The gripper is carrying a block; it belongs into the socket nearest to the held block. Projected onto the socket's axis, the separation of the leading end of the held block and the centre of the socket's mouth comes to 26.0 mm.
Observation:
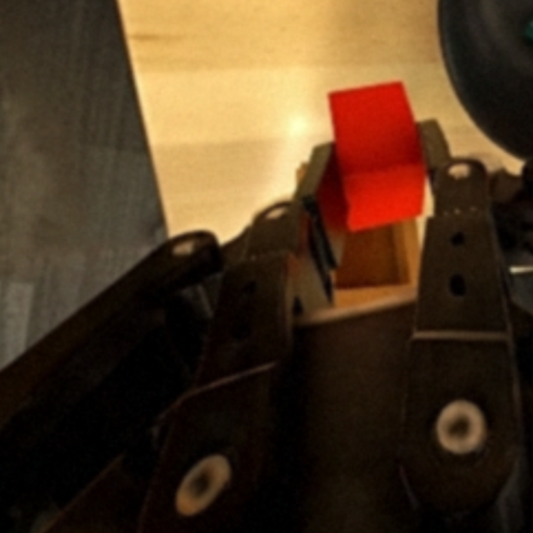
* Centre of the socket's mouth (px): [369, 238]
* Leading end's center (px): [377, 180]
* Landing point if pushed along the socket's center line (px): [370, 214]
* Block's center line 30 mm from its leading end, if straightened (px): [387, 131]

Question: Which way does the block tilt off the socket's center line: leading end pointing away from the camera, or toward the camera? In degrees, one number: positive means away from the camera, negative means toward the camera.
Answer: 5

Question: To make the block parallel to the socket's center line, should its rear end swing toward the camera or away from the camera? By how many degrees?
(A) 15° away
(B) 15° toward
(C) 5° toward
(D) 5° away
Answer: D

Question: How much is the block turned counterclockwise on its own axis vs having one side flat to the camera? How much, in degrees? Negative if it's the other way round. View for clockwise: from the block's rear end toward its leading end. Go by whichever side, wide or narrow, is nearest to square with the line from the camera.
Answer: 8

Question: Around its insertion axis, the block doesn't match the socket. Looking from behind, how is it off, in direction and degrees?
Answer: Counter-clockwise by 6°

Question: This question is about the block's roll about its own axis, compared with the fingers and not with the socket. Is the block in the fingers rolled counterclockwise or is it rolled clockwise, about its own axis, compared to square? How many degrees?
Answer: Counterclockwise, 5°

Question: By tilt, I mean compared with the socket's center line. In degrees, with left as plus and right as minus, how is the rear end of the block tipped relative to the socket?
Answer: +8°

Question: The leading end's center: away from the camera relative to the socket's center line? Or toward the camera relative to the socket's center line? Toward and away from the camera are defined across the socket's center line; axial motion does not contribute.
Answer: Away

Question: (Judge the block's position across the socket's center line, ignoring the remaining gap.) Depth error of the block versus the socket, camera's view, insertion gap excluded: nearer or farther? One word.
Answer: farther
